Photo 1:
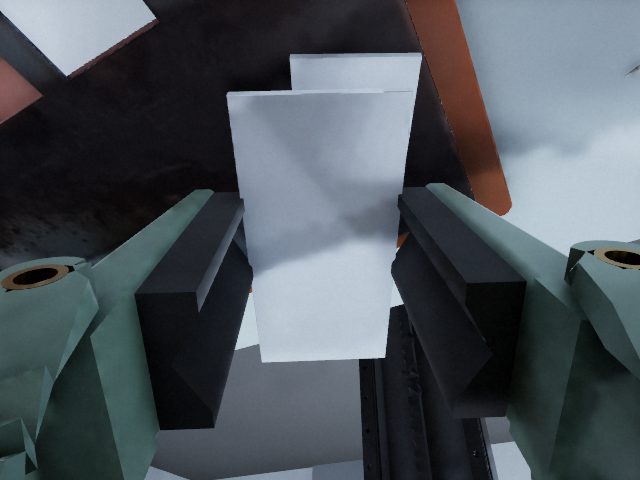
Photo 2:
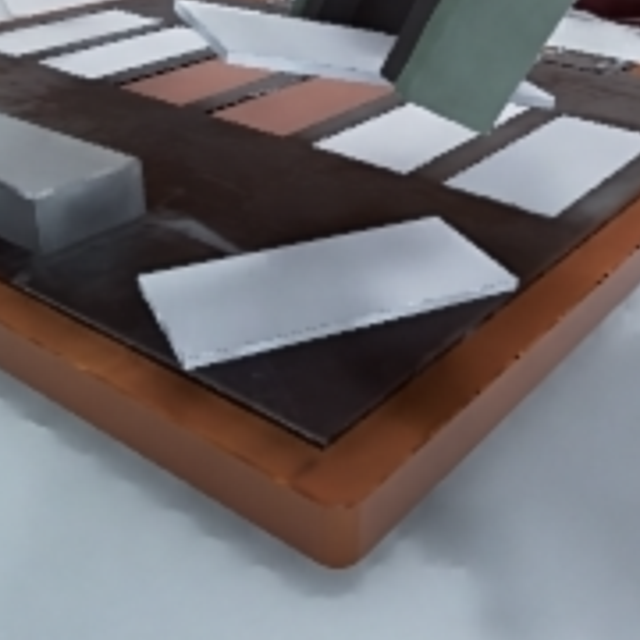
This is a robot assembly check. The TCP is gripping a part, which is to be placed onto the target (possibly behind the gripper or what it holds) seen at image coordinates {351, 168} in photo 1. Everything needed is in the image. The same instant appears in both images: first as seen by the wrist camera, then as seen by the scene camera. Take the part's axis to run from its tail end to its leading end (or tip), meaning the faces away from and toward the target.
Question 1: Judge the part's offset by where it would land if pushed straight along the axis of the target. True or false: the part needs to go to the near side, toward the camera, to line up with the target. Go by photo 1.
False
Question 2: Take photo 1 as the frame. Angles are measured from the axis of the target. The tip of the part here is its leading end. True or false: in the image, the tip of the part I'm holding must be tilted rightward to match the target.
True
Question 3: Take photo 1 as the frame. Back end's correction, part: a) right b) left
b
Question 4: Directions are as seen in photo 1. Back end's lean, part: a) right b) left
a
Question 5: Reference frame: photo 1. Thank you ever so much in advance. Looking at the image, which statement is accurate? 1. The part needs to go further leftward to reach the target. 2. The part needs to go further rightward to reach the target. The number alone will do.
2
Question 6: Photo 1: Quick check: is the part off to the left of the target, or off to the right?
It's off to the left.
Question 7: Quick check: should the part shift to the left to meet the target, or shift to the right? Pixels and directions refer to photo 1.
It should shift to the right.
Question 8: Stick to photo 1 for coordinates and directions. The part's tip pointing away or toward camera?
away
